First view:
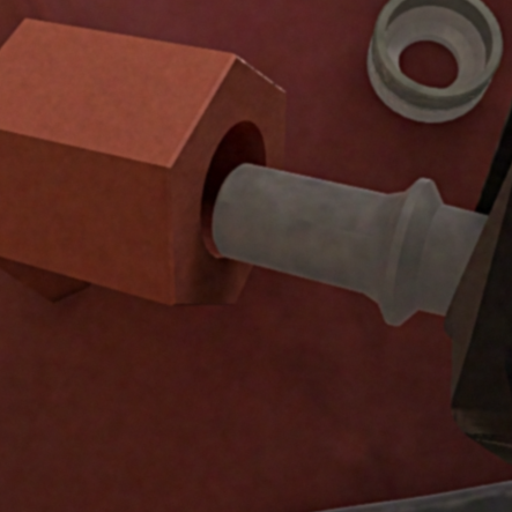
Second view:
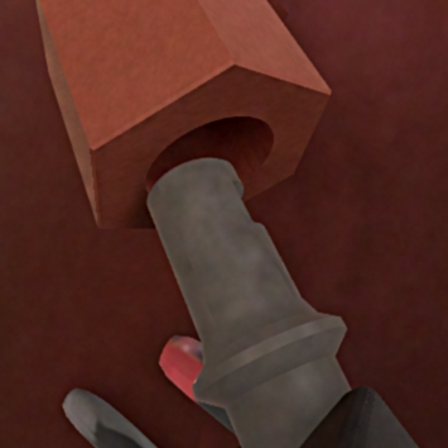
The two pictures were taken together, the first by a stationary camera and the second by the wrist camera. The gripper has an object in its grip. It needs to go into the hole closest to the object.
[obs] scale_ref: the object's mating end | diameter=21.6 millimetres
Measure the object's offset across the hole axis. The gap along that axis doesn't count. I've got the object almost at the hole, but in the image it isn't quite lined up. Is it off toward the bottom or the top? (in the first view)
bottom
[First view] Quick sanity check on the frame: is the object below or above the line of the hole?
Below
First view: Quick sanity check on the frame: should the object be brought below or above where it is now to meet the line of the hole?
Above
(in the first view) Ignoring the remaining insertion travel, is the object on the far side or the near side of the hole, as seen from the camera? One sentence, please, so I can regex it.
It is on the near side.
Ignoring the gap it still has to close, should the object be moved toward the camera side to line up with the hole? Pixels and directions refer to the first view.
No
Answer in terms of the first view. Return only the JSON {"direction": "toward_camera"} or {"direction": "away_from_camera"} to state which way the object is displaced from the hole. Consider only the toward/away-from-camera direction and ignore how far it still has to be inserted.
{"direction": "toward_camera"}
